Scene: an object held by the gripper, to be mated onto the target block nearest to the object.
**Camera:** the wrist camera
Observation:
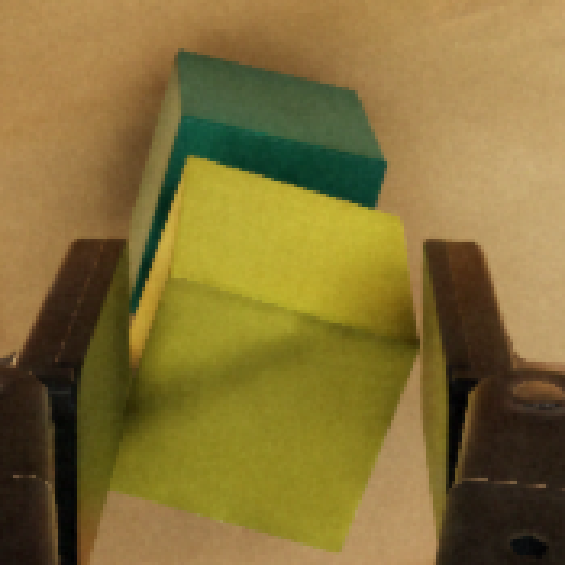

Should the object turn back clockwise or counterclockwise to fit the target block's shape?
counterclockwise
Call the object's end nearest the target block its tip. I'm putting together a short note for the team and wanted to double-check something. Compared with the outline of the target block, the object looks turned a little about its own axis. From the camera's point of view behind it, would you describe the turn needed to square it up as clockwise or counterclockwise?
Counterclockwise
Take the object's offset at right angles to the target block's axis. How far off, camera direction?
3.1 mm too far from the camera.
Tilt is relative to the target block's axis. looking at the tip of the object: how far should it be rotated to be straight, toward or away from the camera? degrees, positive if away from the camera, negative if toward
+3°
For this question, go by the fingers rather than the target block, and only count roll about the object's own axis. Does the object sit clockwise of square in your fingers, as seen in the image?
Yes
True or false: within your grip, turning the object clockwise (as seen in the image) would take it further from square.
True
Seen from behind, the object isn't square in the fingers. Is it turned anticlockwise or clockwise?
clockwise
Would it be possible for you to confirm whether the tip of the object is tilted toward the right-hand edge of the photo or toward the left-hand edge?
It is tilted toward the right-hand edge.
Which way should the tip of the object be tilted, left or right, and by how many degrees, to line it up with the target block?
Left, 7 degrees
